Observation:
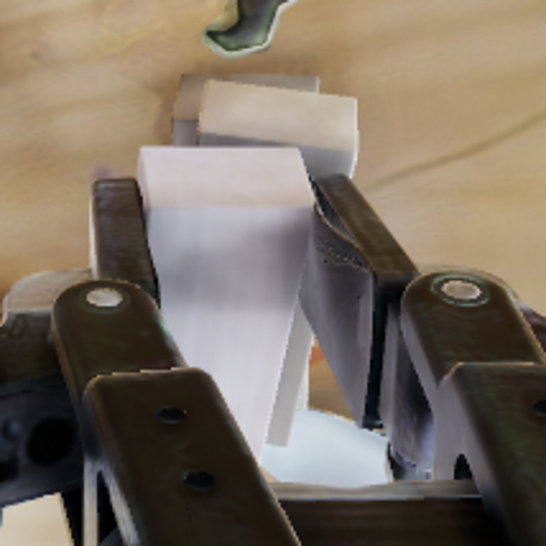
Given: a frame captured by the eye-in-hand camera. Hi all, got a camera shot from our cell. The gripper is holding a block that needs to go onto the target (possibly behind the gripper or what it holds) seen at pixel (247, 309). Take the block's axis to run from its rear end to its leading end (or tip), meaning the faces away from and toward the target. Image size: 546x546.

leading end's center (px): x=194, y=318
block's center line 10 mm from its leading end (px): x=201, y=363
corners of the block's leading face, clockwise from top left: x=138, y=144, x=299, y=145, x=237, y=454, x=111, y=455
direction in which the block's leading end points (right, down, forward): [-0.03, -0.61, 0.79]
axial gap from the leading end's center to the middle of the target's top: 4.4 mm
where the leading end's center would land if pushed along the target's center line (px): x=196, y=300

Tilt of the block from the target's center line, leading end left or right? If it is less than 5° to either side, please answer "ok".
left

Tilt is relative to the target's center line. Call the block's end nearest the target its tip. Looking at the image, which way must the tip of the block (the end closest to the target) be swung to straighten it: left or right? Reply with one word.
right

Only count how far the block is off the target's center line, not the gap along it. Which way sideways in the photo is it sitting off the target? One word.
left

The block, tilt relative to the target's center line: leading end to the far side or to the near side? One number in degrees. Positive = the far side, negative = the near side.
2

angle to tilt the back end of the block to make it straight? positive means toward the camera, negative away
-2°
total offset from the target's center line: 9.0 mm
